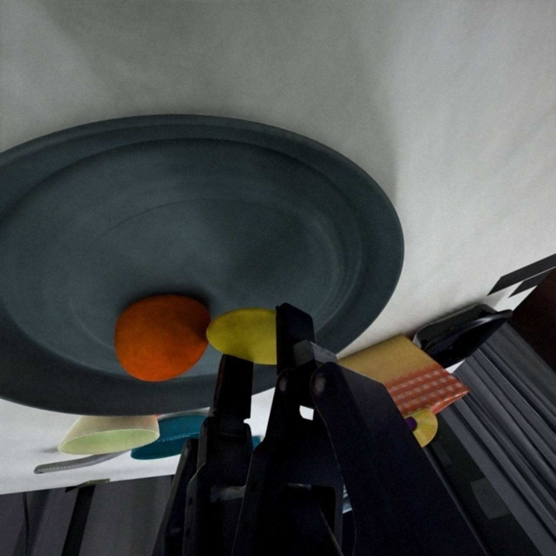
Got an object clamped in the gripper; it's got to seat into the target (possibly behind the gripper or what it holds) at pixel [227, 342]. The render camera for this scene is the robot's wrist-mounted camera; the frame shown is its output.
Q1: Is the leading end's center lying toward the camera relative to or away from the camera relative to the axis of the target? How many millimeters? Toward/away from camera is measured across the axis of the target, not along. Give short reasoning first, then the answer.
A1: Leading end at (264, 337), target at (227, 342)
Gap along the axis ≈ 9.9 mm
Pushed straight in, it lands at (261, 324)
Its miss has a component of 9.3 px toward the camera
Scale that way ≈ 0.79 px/mm
Offset = 9.3 / 0.79 = 11.8 mm
So: 11.8 mm toward
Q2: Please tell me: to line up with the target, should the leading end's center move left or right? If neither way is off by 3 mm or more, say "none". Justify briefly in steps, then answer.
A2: Leading end at (264, 337), target at (227, 342)
Gap along the axis ≈ 9.9 mm
Pushed straight in, it lands at (261, 324)
Its miss has a component of 37.0 px right
Scale that way ≈ 1.56 px/mm
Offset = 37.0 / 1.56 = 23.7 mm
So: left
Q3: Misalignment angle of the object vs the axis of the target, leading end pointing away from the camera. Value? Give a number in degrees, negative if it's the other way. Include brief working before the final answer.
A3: Leading end at (264, 337)
10 mm back along its center line: (264, 352)
If it were straight, that would be at (269, 352)
The difference has a component of 0.2 px toward the camera
At about 0.75 px/mm, that's 0.2 / 0.75 = 0.3 mm
Its back end leans asin(0.3 / 10) = 2° that way, so its leading end points away from the camera
So: 2
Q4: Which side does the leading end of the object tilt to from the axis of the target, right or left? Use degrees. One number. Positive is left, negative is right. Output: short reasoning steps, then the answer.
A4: Leading end at (264, 337)
10 mm back along its center line: (264, 352)
If it were straight, that would be at (269, 352)
The difference has a component of 4.5 px left
At about 1.71 px/mm, that's 4.5 / 1.71 = 2.6 mm
Its back end leans asin(2.6 / 10) = 15° that way, so its leading end points right
So: -15
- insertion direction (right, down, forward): [-0.28, -0.70, 0.65]
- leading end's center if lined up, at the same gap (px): (229, 356)
